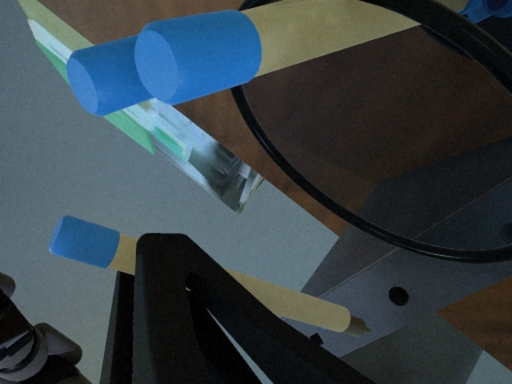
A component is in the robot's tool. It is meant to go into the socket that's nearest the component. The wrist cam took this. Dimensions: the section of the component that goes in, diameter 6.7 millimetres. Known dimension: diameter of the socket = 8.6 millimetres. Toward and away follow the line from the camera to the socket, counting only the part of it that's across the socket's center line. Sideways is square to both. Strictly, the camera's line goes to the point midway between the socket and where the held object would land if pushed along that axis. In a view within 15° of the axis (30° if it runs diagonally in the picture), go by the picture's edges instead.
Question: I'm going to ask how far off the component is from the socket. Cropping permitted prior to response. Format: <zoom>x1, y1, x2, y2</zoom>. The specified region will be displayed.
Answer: <zoom>240, 204, 420, 384</zoom>
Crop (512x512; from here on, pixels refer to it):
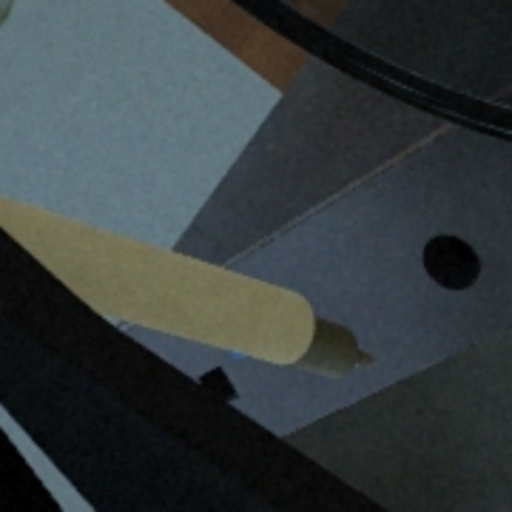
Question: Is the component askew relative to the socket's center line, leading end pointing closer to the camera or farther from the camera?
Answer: Farther
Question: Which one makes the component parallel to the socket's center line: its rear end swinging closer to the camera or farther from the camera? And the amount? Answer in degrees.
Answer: Farther, 13 degrees
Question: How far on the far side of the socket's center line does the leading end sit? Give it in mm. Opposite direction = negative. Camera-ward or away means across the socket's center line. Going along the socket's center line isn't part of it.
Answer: 3.3
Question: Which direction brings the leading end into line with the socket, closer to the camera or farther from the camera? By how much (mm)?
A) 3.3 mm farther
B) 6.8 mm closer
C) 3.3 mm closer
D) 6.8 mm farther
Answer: C
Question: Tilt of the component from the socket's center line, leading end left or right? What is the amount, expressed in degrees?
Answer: Right, 33 degrees
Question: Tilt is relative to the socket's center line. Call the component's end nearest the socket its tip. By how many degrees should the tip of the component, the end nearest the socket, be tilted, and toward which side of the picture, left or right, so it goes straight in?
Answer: 33° to the left
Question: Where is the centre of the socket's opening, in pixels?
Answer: (450, 262)
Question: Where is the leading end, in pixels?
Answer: (372, 362)
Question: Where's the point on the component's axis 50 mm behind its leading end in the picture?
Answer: (83, 275)
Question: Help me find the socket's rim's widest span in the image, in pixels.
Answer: 62 px
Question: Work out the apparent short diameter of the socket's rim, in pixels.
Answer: 50 px
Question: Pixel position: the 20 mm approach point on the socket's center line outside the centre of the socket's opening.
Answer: (400, 313)
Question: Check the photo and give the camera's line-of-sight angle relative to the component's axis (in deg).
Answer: 39 degrees
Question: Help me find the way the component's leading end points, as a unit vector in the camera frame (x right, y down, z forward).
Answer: [0.78, 0.36, 0.50]
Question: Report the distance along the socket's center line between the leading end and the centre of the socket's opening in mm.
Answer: 28.1 mm
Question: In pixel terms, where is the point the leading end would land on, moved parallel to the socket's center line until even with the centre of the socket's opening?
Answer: (446, 284)
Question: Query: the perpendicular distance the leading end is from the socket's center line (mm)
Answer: 3.7 mm
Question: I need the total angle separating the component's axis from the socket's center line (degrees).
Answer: 35 degrees
